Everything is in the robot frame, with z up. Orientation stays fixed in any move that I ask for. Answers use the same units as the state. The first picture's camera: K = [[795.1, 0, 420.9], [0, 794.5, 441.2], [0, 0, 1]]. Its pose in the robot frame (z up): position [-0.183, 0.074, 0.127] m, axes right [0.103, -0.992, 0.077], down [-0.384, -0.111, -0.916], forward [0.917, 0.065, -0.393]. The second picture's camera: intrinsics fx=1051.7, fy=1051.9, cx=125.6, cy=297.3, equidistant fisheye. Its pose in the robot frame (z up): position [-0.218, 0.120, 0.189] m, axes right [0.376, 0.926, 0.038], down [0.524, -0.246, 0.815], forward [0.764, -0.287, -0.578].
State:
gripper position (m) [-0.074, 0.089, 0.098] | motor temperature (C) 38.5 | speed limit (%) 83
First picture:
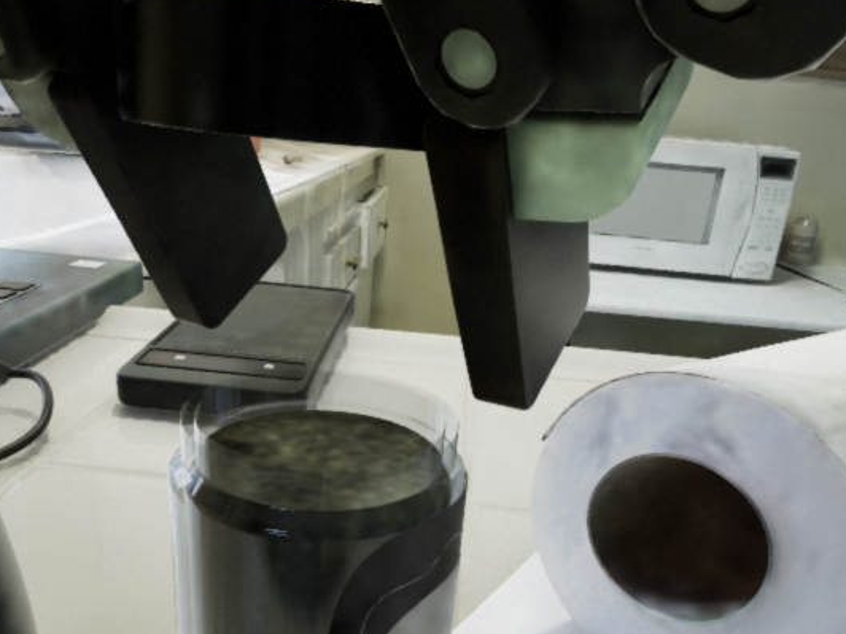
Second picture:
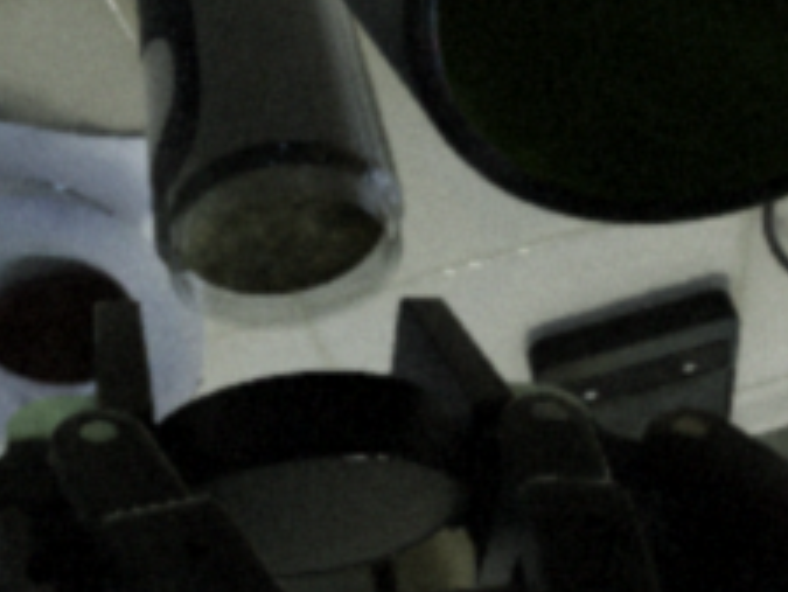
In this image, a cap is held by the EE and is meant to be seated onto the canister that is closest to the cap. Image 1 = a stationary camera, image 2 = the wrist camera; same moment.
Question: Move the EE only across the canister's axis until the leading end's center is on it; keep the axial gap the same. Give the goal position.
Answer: [-0.066, 0.090, 0.098]
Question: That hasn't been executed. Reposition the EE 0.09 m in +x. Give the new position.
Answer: [0.016, 0.089, 0.098]
